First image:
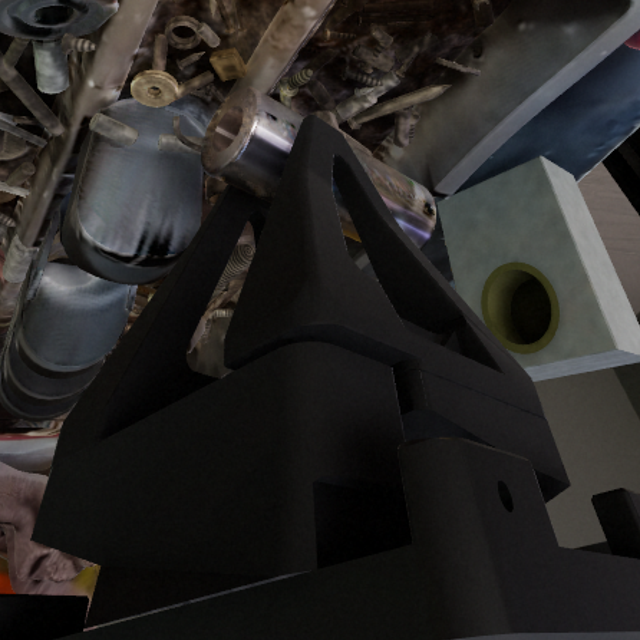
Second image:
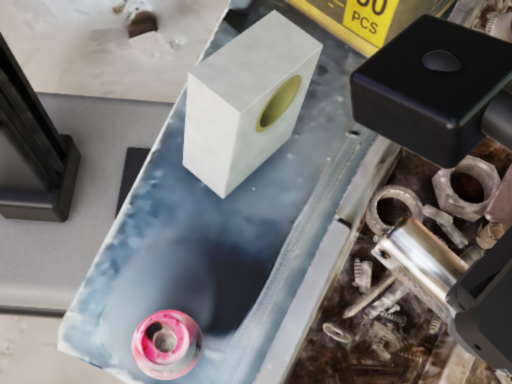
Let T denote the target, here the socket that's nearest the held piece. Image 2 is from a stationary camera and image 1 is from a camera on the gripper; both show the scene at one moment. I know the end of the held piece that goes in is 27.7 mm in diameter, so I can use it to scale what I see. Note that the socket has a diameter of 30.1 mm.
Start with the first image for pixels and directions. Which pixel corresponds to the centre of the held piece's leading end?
(406, 219)
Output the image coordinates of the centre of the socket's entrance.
(517, 305)
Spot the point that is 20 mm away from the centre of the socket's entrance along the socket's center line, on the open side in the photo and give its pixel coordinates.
(492, 298)
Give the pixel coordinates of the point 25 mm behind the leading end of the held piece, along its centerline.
(360, 197)
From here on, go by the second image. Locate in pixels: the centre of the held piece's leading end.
(388, 231)
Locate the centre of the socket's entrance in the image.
(278, 104)
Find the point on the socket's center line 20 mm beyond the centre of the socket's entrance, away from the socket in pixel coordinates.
(308, 127)
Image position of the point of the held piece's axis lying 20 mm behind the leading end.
(420, 259)
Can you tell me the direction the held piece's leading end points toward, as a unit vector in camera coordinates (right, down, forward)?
[-0.72, -0.67, 0.20]
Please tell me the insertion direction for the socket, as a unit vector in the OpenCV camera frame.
[-0.75, -0.62, 0.22]
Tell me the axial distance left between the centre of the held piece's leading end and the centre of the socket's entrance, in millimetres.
84.4
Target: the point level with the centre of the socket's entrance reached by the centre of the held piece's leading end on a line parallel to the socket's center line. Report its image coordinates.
(261, 130)
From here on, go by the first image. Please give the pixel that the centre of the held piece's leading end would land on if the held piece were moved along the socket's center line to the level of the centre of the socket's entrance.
(528, 267)
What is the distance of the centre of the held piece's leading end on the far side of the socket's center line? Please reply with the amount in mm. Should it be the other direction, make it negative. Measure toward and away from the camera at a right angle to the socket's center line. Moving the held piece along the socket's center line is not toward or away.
-1.9
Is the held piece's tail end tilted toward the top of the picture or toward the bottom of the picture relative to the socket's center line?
Up
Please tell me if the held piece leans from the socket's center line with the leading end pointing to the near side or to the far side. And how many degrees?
1° to the far side
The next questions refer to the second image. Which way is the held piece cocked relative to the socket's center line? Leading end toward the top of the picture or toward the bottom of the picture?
Up
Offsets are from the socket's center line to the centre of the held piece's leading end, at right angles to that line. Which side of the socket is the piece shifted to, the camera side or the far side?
The far side, 4.9 mm.
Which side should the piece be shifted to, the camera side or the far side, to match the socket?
The camera side, 4.9 mm.
